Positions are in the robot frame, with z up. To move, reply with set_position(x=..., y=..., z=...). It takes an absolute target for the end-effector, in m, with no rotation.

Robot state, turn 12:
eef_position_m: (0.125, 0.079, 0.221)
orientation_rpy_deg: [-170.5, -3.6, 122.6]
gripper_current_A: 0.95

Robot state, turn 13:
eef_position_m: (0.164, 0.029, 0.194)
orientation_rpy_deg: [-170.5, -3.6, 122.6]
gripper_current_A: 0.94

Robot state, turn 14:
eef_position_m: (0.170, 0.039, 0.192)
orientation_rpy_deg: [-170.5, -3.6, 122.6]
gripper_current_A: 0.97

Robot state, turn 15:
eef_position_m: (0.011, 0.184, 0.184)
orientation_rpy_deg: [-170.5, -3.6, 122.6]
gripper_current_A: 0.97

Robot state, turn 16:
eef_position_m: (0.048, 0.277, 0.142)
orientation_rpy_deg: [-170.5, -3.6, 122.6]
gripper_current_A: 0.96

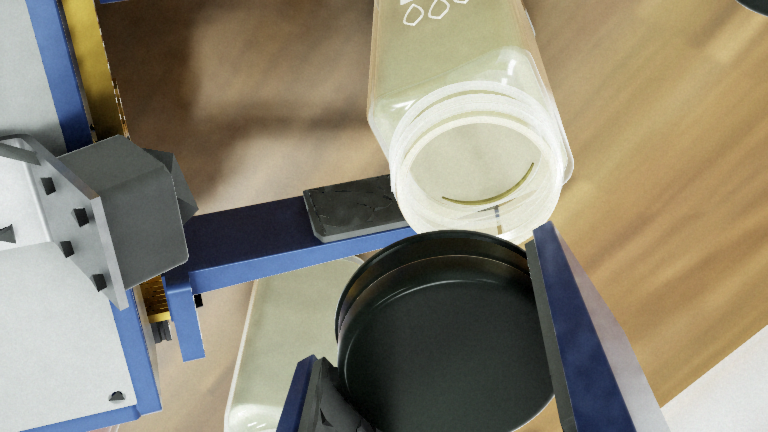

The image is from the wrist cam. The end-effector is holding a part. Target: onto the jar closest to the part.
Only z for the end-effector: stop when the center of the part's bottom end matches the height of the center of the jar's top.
set_position(x=0.048, y=0.277, z=0.105)
